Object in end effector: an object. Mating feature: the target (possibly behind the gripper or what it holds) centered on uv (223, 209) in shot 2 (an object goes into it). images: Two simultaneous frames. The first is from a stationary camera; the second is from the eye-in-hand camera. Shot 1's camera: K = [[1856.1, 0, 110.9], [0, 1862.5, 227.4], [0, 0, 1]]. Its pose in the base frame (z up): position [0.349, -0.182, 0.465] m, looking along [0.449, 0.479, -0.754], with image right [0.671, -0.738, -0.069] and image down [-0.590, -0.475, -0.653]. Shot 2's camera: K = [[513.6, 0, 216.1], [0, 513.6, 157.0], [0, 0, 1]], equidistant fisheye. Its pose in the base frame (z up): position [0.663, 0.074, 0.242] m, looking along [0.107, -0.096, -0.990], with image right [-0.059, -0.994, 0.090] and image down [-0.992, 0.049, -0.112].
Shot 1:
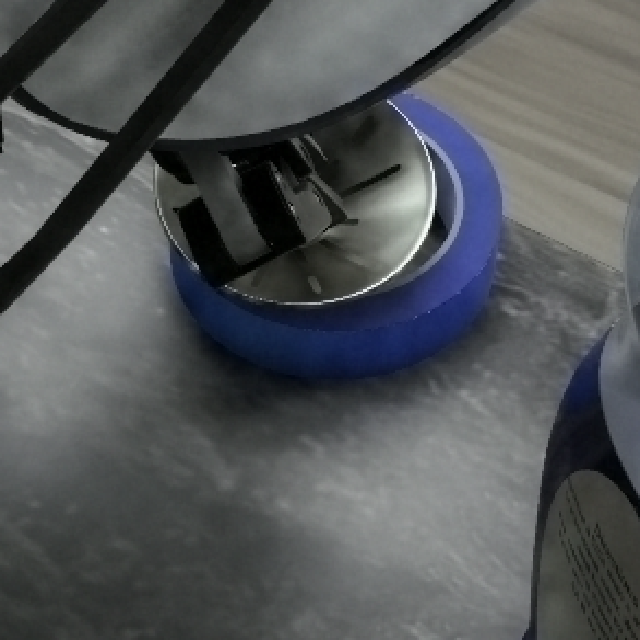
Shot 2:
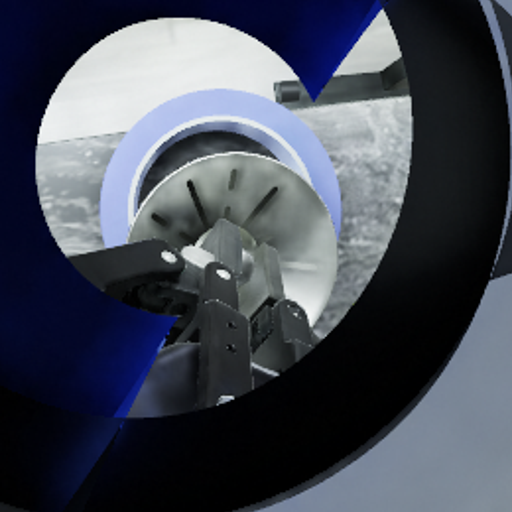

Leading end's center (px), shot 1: (291, 212)
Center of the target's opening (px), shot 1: (333, 197)
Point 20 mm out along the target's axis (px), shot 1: (335, 154)
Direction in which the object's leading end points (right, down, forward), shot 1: [0.02, 0.52, 0.86]
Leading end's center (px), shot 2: (225, 258)
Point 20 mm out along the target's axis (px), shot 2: (228, 209)
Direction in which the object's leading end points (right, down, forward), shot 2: [-0.24, 0.03, 0.97]
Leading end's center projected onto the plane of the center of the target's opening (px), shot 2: (223, 256)
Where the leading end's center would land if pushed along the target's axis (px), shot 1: (291, 232)

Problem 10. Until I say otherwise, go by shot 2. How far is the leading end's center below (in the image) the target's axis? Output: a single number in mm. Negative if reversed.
19.8

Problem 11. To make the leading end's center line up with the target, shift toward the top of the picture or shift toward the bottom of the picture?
Up

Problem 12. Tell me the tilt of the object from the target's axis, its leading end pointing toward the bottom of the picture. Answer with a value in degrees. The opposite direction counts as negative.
-4.8
